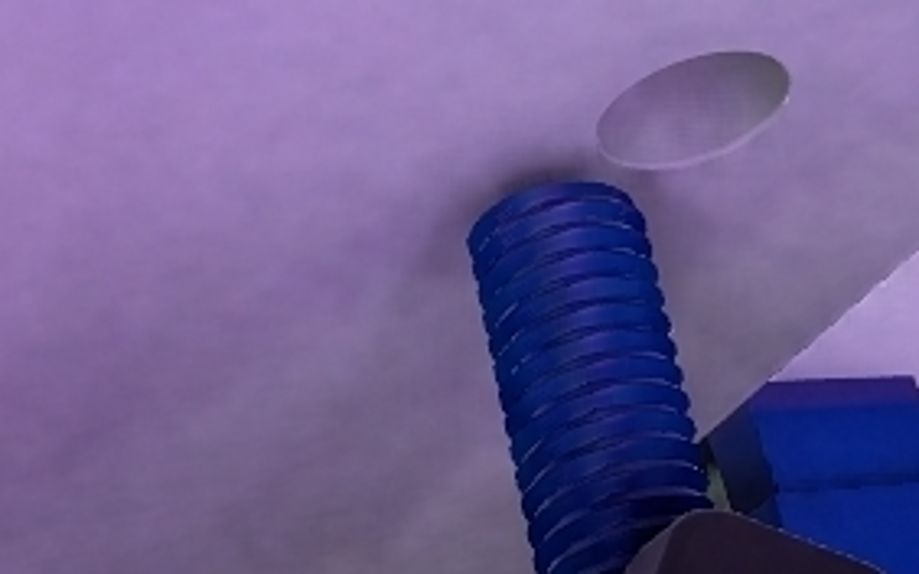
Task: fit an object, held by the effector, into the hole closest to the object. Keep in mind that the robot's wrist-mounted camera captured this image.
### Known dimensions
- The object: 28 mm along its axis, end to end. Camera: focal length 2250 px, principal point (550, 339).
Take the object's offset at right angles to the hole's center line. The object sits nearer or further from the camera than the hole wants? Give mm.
Further, 1.0 mm.

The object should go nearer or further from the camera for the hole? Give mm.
Nearer, 1.0 mm.

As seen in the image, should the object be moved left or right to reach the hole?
Right

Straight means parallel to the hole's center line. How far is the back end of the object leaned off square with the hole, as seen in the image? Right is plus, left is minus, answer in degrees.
-3°
